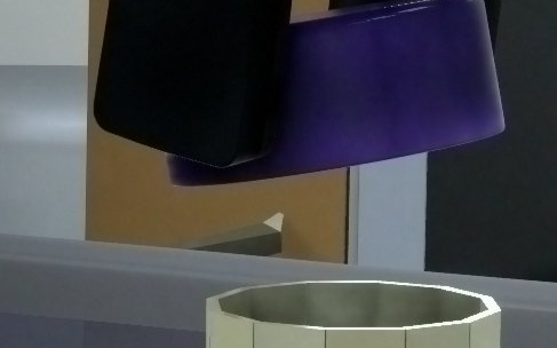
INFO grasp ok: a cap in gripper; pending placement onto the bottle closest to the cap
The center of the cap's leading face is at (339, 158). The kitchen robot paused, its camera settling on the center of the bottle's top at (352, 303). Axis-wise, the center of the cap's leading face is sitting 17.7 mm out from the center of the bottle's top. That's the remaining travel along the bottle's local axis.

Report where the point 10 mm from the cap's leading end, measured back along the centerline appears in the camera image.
(325, 77)

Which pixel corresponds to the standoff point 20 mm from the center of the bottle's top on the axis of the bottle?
(354, 141)

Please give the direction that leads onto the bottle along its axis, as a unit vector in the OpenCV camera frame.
[-0.02, 0.99, 0.13]

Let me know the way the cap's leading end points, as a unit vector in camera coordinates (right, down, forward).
[0.17, 0.98, 0.06]

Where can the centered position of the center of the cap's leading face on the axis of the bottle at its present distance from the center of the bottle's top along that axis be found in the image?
(354, 159)

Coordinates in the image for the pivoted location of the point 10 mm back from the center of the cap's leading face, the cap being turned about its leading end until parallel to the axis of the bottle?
(340, 77)

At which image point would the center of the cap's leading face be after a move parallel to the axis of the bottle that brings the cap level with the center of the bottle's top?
(337, 302)

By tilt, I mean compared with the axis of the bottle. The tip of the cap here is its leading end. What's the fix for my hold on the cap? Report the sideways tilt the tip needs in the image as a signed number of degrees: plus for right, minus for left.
-11°

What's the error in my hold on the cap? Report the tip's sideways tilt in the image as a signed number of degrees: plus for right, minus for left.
11°

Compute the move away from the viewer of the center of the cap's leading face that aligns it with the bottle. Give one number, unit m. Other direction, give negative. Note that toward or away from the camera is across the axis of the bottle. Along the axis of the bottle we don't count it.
-0.001

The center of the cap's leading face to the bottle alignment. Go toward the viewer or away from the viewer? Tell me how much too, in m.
0.001 m toward

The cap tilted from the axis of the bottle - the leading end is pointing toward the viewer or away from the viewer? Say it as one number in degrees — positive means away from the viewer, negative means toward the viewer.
-4

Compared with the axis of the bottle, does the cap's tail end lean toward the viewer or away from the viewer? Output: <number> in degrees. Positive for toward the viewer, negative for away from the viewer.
-4
